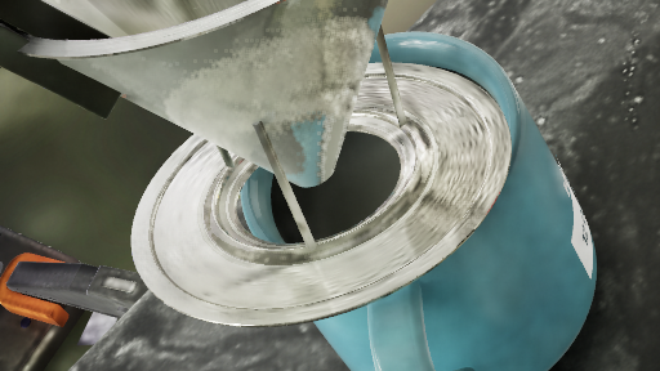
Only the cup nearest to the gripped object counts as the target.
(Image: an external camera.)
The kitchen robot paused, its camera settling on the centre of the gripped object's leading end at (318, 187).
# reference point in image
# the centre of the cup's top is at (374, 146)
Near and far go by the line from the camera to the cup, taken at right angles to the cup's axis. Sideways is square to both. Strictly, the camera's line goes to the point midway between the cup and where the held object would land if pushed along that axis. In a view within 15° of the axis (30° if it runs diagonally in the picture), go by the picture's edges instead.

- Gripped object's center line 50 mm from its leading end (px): (253, 23)
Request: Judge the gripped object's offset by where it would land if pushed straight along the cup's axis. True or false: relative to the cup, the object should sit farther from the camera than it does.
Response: True
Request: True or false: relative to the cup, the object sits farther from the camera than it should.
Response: False
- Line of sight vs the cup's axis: 42°
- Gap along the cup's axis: 20.0 mm
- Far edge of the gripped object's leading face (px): (257, 100)
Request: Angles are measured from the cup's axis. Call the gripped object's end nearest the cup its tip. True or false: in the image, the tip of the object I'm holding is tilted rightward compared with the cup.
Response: False
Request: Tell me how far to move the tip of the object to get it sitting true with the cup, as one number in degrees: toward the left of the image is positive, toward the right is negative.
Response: -10°
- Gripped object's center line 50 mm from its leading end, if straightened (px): (232, 65)
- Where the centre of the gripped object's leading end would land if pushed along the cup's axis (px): (348, 229)
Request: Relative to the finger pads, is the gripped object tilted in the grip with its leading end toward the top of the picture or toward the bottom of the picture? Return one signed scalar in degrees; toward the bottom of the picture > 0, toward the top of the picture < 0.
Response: 32
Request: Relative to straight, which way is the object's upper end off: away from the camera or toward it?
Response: Its upper end is off away from the camera.
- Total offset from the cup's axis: 26.1 mm
